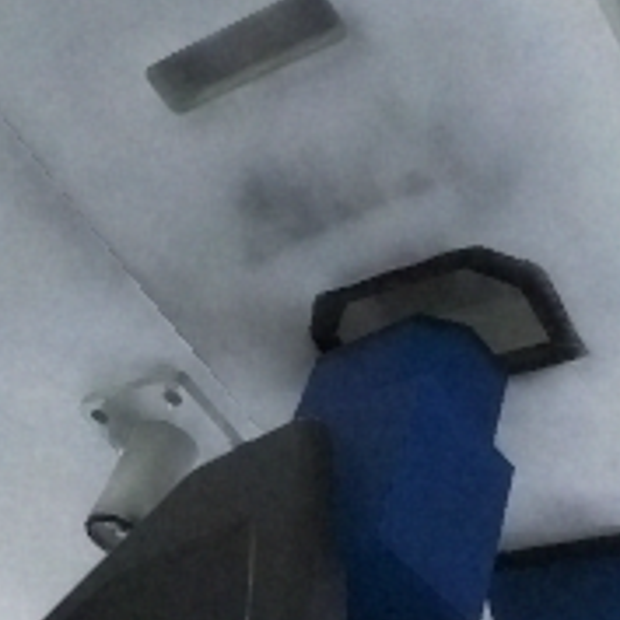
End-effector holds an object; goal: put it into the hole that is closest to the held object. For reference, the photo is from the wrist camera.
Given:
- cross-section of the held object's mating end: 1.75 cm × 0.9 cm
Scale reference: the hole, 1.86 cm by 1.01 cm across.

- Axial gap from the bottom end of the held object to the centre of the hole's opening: 2 mm
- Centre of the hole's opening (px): (431, 328)
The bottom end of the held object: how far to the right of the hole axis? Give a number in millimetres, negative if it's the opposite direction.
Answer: -2
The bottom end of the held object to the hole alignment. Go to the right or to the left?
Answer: Right
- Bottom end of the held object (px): (398, 369)
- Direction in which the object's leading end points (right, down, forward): [0.26, -0.67, 0.70]
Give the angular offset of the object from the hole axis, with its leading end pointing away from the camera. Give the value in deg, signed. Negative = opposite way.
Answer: 0
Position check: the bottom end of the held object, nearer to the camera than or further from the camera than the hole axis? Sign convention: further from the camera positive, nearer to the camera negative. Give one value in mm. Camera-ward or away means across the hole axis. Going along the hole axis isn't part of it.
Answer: +4
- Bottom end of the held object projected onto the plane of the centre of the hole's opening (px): (404, 350)
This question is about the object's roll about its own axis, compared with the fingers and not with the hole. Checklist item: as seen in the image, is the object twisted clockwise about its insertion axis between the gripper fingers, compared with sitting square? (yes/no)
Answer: No
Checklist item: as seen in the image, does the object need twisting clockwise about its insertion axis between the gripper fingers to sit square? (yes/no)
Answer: Yes
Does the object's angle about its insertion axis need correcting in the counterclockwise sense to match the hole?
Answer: No.
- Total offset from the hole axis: 4 mm
